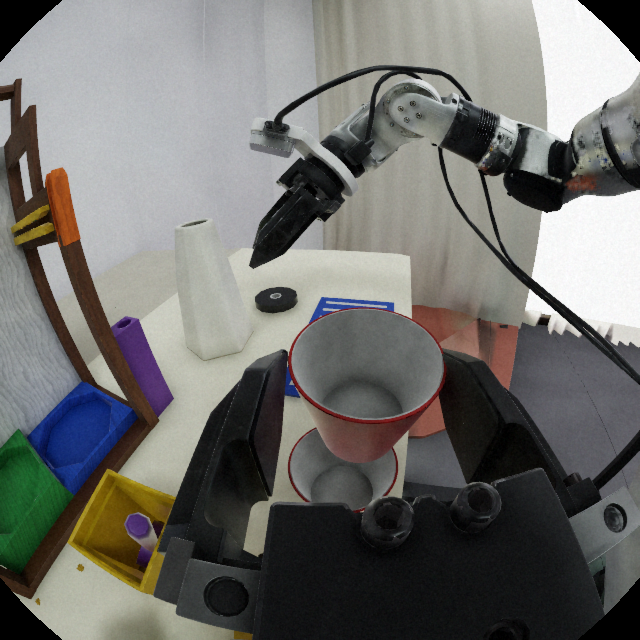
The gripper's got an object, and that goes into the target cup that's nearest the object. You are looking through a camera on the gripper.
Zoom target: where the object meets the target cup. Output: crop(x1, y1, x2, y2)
crop(220, 320, 480, 580)
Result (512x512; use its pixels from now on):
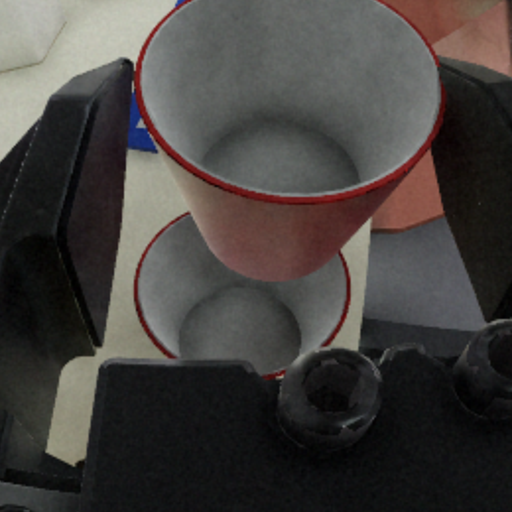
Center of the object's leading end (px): (274, 215)
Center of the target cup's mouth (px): (242, 282)
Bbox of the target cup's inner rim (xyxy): [140, 203, 343, 375]
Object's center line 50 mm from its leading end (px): (292, 66)
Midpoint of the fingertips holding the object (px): (285, 60)
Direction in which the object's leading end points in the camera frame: [0.04, 0.79, 0.62]
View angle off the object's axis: 30°
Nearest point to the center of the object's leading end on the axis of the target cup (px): (244, 248)
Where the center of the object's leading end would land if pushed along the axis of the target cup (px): (270, 250)
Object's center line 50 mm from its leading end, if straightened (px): (288, 46)
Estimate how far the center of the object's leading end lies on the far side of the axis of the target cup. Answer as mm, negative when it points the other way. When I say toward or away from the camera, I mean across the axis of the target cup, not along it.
+10
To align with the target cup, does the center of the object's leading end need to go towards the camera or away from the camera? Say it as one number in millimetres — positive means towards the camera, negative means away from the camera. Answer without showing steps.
+10
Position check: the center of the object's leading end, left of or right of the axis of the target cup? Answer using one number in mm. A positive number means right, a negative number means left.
+6
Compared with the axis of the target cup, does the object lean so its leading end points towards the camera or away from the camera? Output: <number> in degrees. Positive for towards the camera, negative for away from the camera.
-6
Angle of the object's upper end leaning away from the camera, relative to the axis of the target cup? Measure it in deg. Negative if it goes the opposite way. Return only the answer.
-6
